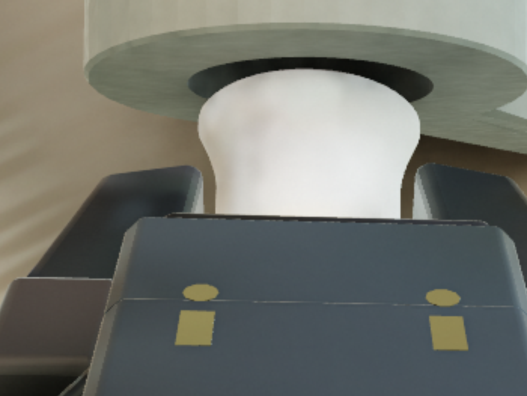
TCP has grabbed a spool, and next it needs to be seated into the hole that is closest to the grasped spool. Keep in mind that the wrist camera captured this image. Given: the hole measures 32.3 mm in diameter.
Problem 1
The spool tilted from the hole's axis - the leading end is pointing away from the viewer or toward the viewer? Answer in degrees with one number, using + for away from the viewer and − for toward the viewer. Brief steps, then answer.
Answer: If it were straight, the spool would be seen about 78° from end-on
It's seen about 61° from end-on
Its back end leans 78 - 61 = 17° toward the viewer, so its leading end points away from the viewer
Final answer: +17

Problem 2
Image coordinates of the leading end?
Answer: (309, 125)

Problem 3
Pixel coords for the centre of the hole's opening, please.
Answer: (311, 87)

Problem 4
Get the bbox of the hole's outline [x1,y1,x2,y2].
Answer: [187, 56, 433, 113]

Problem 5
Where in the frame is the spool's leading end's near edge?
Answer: (310, 67)

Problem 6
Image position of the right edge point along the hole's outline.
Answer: (433, 88)

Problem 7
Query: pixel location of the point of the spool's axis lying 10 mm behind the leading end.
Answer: (308, 192)

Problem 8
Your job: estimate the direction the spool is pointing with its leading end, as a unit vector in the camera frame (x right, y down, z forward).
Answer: [-0.02, -0.93, 0.37]

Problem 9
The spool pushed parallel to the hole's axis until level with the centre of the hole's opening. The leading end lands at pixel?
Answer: (309, 91)
